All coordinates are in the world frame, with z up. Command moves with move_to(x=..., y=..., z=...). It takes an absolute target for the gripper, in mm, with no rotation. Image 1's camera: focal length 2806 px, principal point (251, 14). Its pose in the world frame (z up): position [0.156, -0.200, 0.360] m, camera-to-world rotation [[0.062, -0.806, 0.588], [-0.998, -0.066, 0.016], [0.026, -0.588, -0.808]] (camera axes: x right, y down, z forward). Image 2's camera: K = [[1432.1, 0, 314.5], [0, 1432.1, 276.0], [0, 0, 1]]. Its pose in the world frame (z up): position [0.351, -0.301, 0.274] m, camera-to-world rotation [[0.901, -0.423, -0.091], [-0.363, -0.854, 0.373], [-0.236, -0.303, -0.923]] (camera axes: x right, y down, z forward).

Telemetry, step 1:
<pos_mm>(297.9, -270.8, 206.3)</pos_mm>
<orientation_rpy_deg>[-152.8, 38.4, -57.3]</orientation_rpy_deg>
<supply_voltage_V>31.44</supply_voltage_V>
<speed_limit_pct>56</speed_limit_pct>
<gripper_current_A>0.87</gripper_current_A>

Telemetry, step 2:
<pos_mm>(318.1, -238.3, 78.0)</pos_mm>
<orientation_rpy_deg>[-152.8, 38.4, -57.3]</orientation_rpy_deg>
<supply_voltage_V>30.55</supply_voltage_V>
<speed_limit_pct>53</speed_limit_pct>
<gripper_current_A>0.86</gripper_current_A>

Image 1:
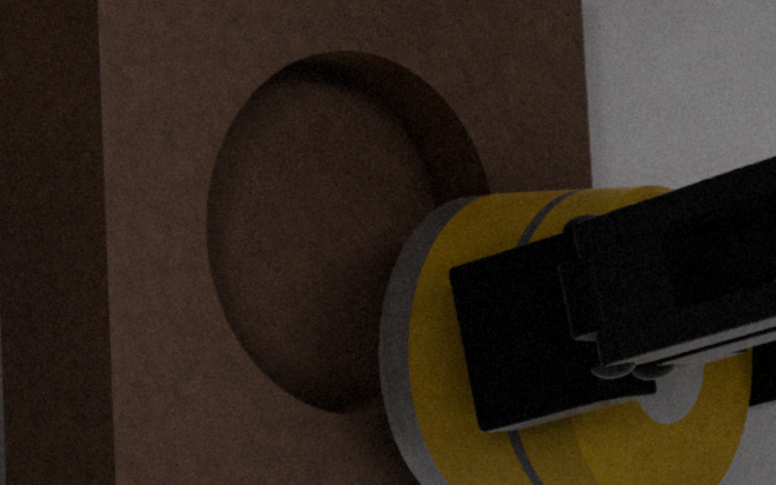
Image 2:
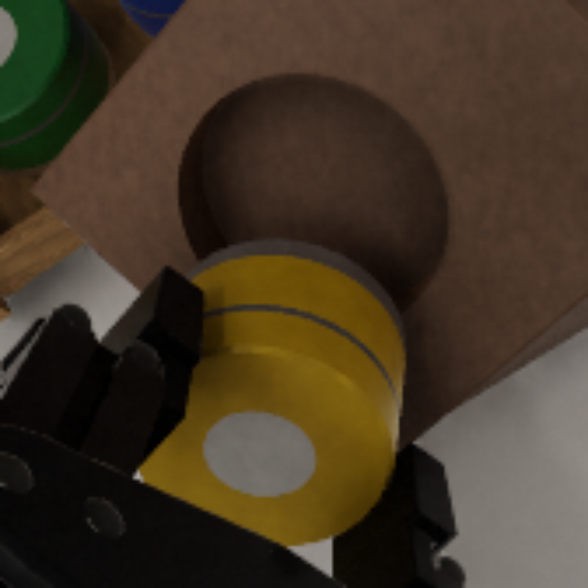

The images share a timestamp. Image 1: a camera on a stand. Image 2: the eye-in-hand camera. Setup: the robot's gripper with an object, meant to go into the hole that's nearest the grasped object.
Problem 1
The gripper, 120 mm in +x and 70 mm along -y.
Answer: move_to(x=438.1, y=-308.3, z=78.0)
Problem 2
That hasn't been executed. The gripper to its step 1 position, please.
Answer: move_to(x=297.9, y=-270.8, z=206.3)
